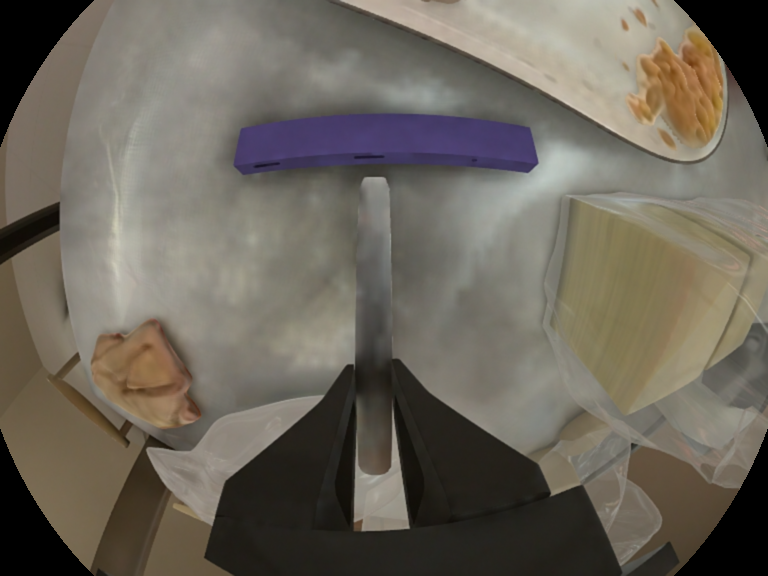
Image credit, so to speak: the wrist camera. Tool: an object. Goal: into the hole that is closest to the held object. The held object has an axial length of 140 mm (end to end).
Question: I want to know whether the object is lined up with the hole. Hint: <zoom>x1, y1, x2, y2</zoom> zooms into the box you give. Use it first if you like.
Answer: <zoom>270, 110, 460, 300</zoom>
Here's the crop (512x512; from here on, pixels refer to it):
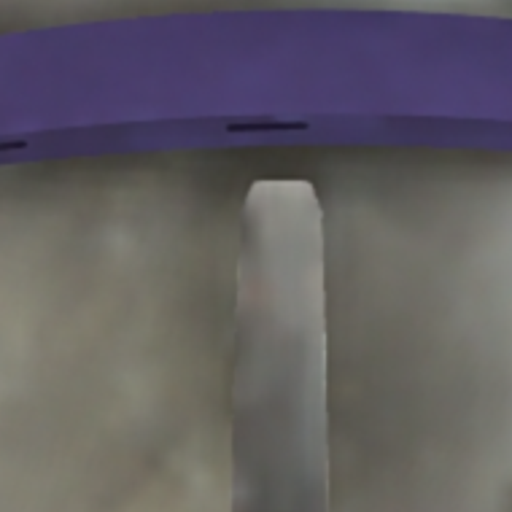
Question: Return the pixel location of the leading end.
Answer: [281, 181]
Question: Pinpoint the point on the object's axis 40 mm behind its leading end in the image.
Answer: [279, 470]
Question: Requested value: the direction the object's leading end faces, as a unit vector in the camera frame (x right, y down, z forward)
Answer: [0.01, -0.98, -0.19]
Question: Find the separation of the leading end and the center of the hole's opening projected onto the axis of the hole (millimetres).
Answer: 11 mm
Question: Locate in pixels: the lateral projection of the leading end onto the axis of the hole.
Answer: [266, 191]
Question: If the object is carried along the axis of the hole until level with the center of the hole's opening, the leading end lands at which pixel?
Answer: [281, 115]
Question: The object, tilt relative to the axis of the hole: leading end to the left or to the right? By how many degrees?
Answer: right, 1°
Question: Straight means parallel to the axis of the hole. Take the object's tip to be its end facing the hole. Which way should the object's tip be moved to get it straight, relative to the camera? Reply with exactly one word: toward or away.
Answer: away
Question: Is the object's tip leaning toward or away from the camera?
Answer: It's leaning toward the camera.
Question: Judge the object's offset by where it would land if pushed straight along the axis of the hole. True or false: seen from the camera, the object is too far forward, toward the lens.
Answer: True
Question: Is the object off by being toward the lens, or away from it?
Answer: Toward the lens, 3 mm.
